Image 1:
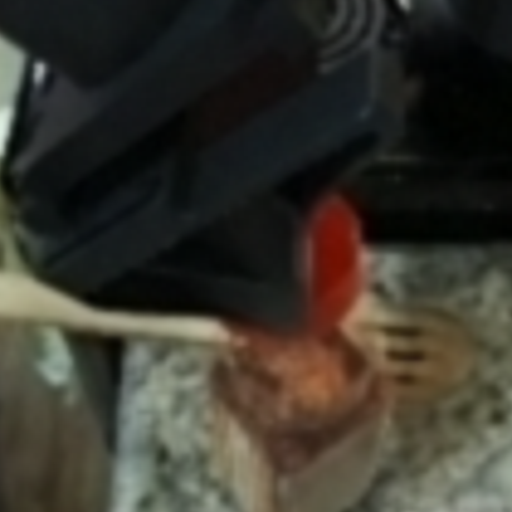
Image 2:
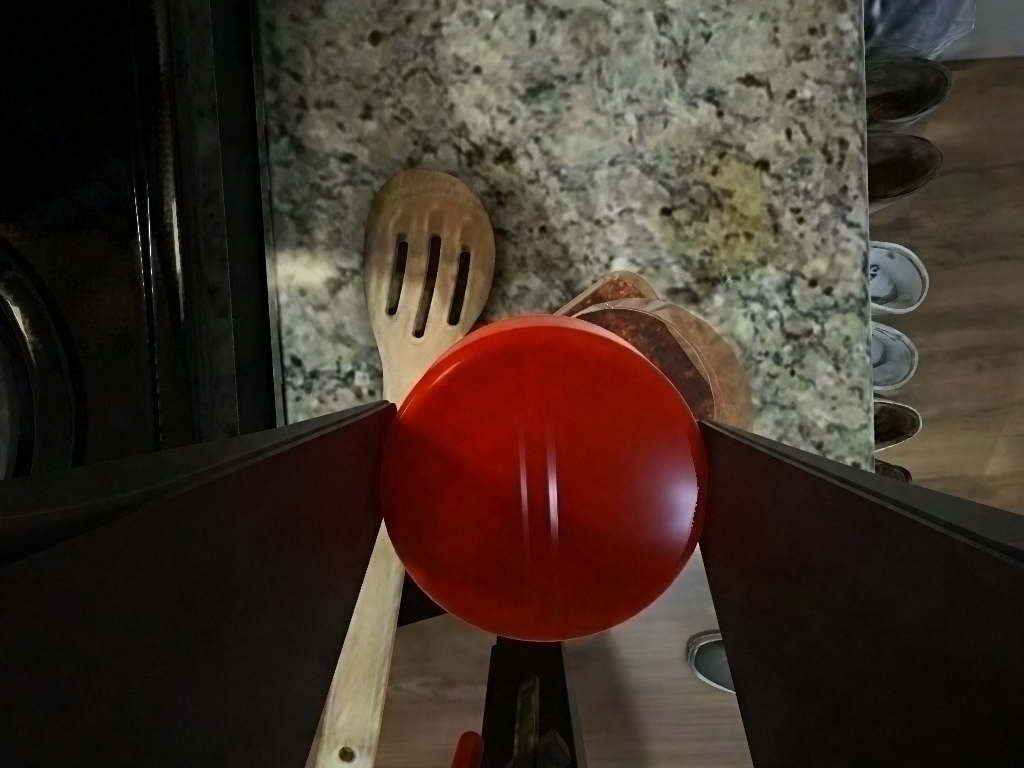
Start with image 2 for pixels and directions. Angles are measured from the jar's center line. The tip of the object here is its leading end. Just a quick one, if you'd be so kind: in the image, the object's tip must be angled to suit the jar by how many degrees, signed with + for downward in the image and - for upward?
+8°
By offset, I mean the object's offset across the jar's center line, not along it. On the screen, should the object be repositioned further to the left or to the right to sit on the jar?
It should be repositioned further to the right.
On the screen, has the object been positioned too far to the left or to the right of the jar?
It has been positioned too far to the left.
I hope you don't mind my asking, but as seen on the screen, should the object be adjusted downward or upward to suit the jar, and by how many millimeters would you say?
Upward, 7 mm
